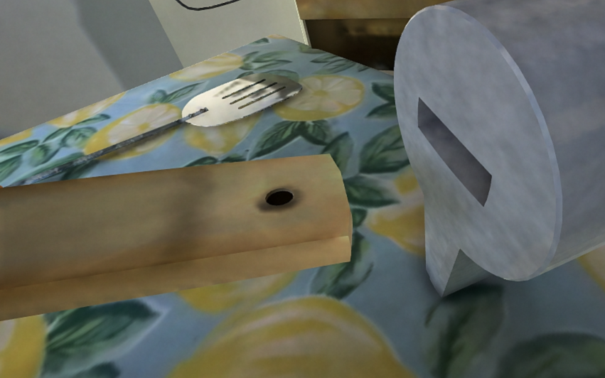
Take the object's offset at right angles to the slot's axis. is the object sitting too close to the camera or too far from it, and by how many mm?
too close to the camera, 10 mm
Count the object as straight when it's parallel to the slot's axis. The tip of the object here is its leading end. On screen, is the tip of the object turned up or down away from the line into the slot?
down
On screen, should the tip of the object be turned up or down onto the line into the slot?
up
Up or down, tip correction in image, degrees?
Up 12°
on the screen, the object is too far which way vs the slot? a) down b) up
a
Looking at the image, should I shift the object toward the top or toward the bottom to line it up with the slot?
Shift it toward the top of the image.
